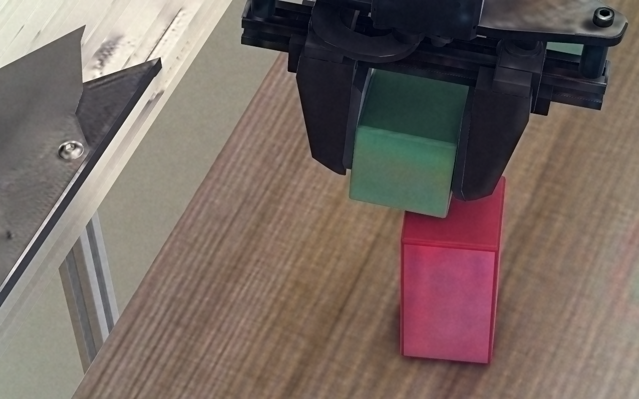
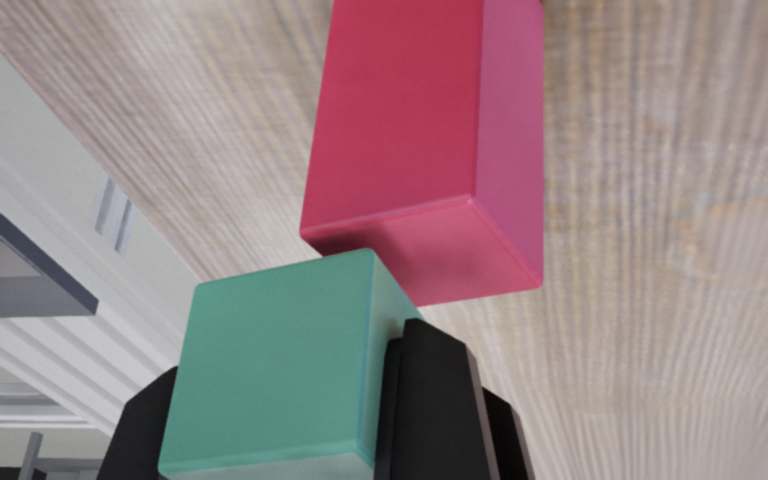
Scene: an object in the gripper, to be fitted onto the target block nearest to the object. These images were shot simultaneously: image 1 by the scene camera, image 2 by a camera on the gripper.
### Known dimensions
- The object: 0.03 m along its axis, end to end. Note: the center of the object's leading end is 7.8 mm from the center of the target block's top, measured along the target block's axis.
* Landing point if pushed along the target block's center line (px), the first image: [405, 192]
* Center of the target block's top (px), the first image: [453, 206]
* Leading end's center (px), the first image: [405, 175]
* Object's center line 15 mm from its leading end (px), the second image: [315, 401]
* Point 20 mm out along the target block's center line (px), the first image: [455, 163]
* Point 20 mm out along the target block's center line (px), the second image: [415, 387]
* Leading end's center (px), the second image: [324, 313]
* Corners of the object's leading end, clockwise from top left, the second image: [192, 281], [371, 242], [446, 343], [286, 369]
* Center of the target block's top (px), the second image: [424, 264]
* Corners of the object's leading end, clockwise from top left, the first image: [367, 133], [462, 152], [445, 220], [347, 200]
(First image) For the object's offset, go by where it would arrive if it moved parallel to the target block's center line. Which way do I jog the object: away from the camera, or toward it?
toward
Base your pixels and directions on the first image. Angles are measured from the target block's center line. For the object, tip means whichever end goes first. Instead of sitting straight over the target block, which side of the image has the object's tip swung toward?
Left
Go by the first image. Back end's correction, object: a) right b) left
b
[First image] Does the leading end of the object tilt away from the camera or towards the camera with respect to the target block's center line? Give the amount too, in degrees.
5 degrees towards
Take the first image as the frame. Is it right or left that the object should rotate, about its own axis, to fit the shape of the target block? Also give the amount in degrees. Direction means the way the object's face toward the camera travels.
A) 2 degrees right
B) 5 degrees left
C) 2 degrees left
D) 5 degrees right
D
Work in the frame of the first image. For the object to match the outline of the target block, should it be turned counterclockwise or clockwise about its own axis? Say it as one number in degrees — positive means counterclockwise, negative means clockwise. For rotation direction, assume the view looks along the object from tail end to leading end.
5
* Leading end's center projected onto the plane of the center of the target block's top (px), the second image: [330, 268]
